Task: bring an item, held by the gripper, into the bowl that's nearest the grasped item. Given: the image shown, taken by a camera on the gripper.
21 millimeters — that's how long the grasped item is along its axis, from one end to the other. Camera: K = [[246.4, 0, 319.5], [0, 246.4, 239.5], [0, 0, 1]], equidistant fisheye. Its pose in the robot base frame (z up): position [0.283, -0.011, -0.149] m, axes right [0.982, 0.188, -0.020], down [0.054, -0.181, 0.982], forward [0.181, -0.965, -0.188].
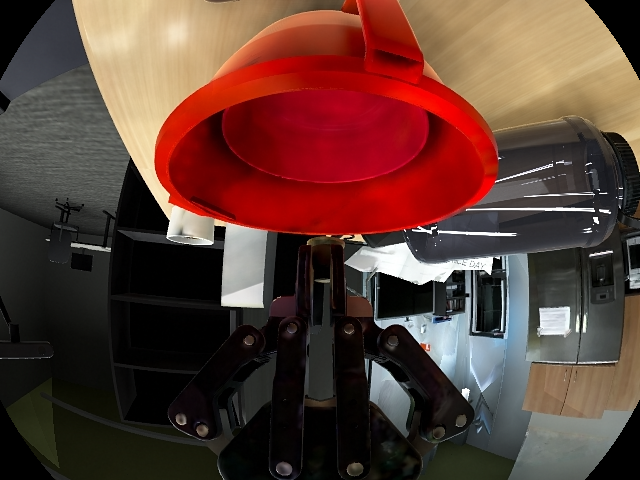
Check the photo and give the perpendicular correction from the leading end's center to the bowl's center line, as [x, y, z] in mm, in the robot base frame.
[-6.6, 29.9, 0.0]
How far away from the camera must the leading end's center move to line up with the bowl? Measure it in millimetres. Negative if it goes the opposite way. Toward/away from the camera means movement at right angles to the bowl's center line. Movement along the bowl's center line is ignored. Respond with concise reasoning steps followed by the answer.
Leading end at [325, 243], bowl at [325, 201]
Gap along the axis ≈ 13.8 mm
Pushed straight in, it lands at [326, 219]
Its miss has a component of 18.1 px farther from the camera
Scale that way ≈ 0.59 px/mm
Offset = 18.1 / 0.59 = 30.7 mm
Answer: -30.7
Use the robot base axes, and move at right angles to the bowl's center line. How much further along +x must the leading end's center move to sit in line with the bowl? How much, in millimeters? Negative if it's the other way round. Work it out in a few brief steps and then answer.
Move right ≈ -0.3 mm, along [0.98, 0.21, 0.00]
Move farther from the camera ≈ -30.6 mm, along [0.21, -0.98, 0.00]
x: -0.3 × 0.98 + -30.6 × 0.21 = -6.7 mm
Answer: -6.7
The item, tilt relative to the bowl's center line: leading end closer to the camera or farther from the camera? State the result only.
farther
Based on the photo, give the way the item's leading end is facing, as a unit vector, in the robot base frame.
[0.04, -0.18, -0.98]
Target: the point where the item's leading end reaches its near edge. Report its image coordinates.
[325, 236]
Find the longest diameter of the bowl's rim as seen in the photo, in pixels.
314 px
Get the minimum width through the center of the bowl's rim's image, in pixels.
141 px
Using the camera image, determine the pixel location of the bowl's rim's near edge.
[326, 90]
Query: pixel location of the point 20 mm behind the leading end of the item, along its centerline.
[325, 278]
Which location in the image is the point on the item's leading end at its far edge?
[325, 249]
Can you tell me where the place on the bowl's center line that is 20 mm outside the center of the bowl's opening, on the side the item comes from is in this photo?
[325, 245]
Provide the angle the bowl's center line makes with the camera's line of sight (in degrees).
70 degrees
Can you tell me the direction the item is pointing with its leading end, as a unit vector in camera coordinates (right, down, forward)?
[0.03, -0.93, 0.37]
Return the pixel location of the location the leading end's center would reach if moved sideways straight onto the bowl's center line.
[325, 231]
